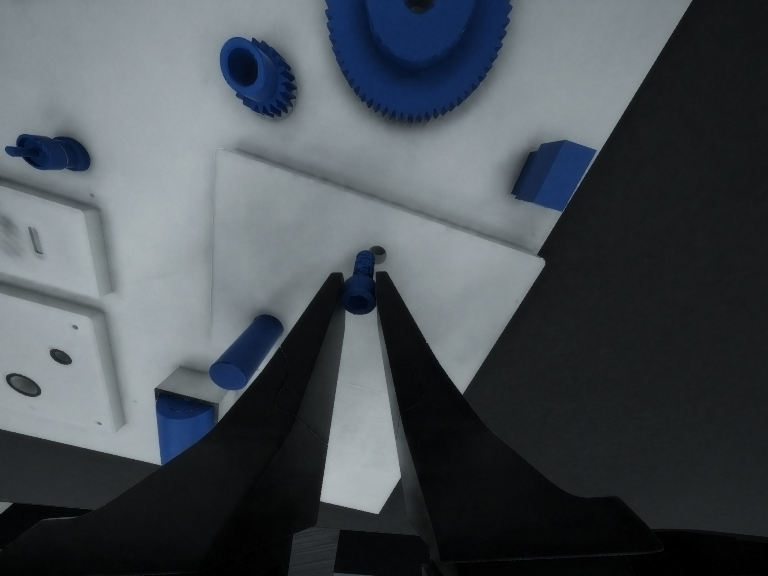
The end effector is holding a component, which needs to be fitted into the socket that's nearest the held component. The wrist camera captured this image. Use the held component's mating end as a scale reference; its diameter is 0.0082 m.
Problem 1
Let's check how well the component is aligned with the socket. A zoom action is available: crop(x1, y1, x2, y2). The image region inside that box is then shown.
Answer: crop(320, 200, 420, 300)
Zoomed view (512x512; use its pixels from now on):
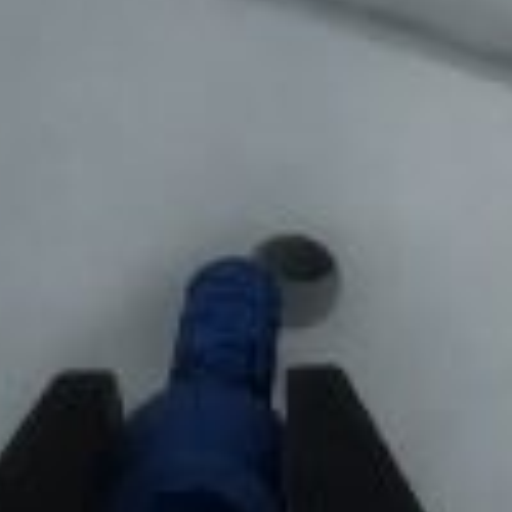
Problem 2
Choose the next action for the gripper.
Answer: Swing the component's back end 4.7° to the left and 14.1° nearer to the camera, pivoting on its leading end. Shift the component 4 mm to the right. Then guide it straight in.
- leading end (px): [235, 294]
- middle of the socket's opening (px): [291, 283]
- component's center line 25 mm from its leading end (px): [203, 488]
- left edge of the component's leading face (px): [187, 282]
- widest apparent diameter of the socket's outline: 98 px
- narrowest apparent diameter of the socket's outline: 93 px
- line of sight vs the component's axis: 33.4°
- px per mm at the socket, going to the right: 11.0
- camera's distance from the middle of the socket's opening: 11.9 cm
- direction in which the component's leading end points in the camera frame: [0.03, -0.64, 0.77]
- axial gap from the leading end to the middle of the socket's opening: 8 mm
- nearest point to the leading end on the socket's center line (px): [285, 311]
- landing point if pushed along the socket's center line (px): [244, 267]
